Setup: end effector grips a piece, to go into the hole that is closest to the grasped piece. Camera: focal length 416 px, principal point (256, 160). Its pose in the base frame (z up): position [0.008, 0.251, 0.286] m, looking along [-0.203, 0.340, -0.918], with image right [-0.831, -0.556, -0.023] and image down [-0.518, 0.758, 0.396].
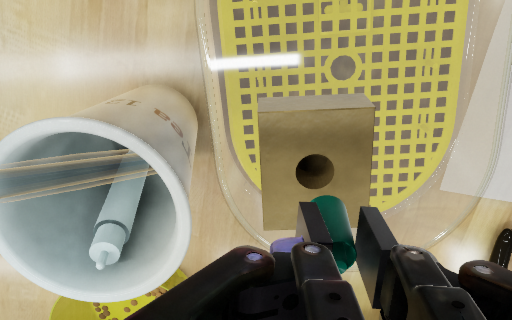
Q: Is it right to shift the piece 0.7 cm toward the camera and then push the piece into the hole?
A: No. Swing the piece's back end 4° toward the camera, pivoting on its leading end. Then make that move, and guide it straight in.

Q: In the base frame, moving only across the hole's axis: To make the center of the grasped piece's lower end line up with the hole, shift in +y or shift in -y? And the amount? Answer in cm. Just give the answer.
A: 0.5 cm -y

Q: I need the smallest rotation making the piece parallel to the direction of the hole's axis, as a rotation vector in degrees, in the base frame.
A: [3, 2, 0]

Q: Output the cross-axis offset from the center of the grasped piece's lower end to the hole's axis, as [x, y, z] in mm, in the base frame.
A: [5.6, -4.7, 0.0]

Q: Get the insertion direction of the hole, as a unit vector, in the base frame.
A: [0.00, 0.00, -1.00]

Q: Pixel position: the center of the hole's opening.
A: (314, 172)

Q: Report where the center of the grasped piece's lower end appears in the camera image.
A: (325, 212)

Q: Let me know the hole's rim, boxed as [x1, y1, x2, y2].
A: [295, 154, 334, 189]

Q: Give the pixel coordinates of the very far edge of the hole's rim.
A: (319, 188)

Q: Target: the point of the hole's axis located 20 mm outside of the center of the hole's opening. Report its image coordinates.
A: (319, 190)

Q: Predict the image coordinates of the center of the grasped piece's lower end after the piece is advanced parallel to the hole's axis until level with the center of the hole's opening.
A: (318, 184)
